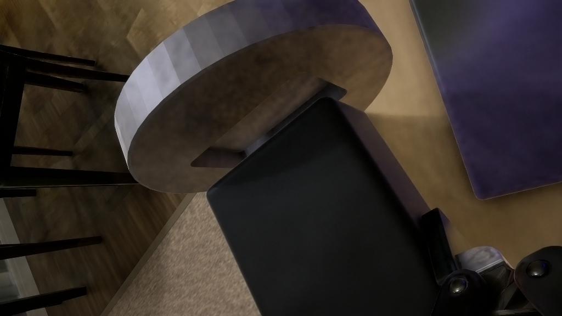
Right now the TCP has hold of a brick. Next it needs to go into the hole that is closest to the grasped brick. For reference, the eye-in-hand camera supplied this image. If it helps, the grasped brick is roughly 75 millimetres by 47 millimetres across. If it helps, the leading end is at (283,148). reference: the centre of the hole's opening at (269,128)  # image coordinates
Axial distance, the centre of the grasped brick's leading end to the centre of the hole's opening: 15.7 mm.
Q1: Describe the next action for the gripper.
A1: Swing the brick's back end 3° to the left, pivoting on its leading end. Twist it 3° anticlockwise, as seen from its back end. Shift the brick 1.9 mm to the left and 7.7 mm away from the viewer. Then push it straight in.

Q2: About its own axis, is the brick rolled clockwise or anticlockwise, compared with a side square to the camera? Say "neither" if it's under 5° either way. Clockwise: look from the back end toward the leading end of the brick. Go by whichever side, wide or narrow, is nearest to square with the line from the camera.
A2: anticlockwise
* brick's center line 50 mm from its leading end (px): (337,244)
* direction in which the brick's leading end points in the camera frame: [-0.46, -0.83, 0.31]
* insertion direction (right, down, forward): [-0.41, -0.85, 0.33]
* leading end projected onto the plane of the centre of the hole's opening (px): (269,121)
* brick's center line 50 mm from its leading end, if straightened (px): (332,246)
